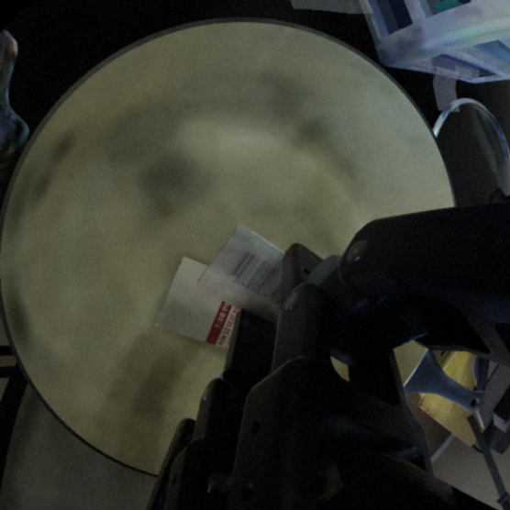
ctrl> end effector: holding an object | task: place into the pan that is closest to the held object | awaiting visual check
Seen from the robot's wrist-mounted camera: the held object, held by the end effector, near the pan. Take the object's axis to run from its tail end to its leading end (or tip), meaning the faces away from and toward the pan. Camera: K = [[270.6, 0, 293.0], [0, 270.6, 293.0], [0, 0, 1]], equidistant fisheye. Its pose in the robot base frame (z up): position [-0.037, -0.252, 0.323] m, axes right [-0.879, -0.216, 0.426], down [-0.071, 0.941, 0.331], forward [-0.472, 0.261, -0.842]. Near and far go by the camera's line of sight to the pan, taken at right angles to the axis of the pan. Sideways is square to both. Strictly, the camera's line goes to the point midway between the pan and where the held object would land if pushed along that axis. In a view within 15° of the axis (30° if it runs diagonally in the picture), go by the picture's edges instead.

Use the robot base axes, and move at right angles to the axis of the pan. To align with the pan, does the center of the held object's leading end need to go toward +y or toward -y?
+y
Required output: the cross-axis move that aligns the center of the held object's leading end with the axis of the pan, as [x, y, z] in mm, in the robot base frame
[-7.8, 10.6, 0.0]
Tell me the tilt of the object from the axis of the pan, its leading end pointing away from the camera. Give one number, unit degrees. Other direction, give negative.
2
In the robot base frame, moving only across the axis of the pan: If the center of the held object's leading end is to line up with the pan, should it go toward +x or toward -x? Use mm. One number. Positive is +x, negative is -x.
-7.8
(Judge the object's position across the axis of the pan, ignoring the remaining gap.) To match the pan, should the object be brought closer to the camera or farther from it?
Farther
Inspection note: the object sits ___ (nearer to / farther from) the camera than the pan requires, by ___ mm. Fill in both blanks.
Nearer to, 12.3 mm
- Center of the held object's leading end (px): (293, 297)
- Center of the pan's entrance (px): (290, 309)
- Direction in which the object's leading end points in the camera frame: [-0.11, -0.59, 0.80]
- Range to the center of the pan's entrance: 12.7 cm
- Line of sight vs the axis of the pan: 34 deg
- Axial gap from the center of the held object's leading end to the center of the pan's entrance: 14.1 mm
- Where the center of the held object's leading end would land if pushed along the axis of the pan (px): (279, 286)
